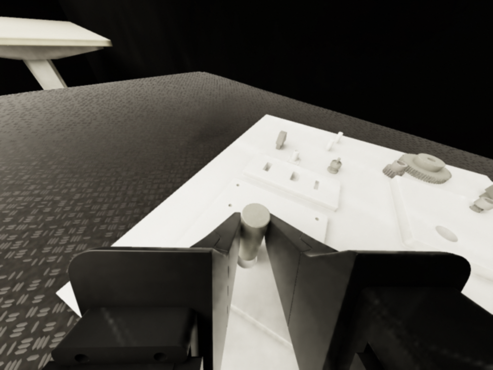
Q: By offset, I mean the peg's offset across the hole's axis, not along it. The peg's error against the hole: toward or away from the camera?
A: Away
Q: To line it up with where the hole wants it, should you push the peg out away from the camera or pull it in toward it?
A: Pull in
